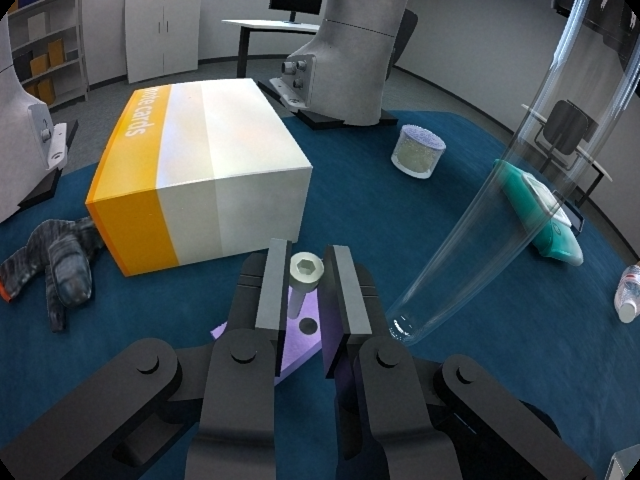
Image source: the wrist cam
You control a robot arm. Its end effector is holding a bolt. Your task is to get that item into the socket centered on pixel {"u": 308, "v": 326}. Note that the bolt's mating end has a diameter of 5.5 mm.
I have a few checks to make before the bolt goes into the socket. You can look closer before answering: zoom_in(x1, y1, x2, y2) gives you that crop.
zoom_in(250, 250, 360, 360)
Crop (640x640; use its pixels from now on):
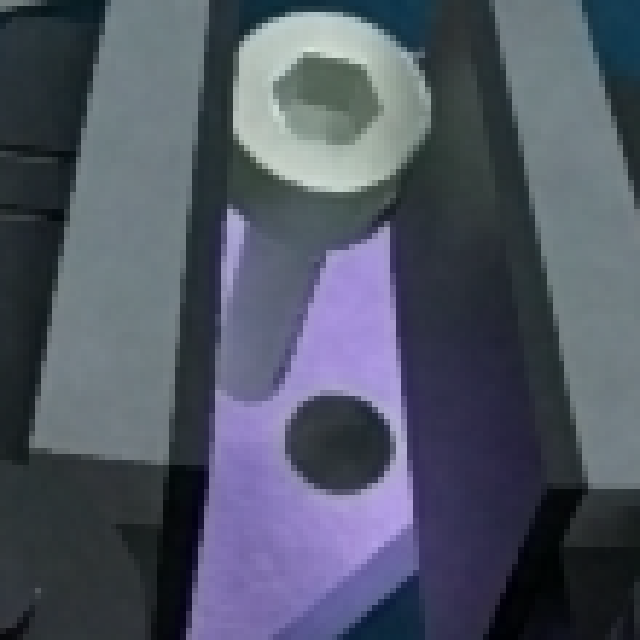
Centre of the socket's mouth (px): (339,442)
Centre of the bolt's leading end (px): (248,373)
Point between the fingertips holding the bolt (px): (324,165)
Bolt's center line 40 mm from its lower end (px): (322,113)
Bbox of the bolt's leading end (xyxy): [213, 340, 284, 406]
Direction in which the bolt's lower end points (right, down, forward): [-0.19, 0.60, 0.78]
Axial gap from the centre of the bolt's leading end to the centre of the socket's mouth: 14.0 mm
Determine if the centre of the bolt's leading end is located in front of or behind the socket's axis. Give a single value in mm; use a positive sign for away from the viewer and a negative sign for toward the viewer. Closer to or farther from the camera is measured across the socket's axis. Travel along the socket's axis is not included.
-3.1
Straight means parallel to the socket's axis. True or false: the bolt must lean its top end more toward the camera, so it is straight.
False
